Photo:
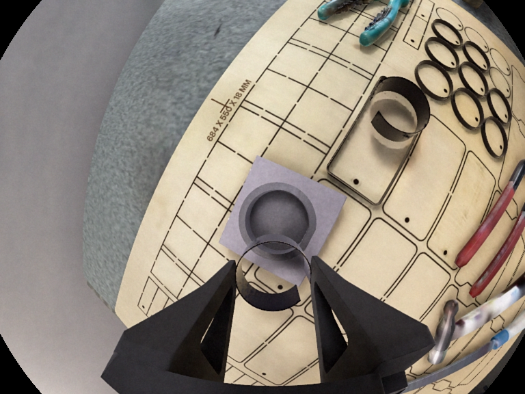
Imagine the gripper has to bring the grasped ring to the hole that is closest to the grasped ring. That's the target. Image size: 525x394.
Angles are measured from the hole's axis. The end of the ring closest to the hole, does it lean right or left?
It leans left.
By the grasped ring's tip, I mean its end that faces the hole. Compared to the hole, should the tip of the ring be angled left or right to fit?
Right.
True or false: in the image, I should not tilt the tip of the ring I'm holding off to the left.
True
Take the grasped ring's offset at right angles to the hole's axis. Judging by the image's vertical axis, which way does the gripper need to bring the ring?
Up
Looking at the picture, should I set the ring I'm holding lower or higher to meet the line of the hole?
higher
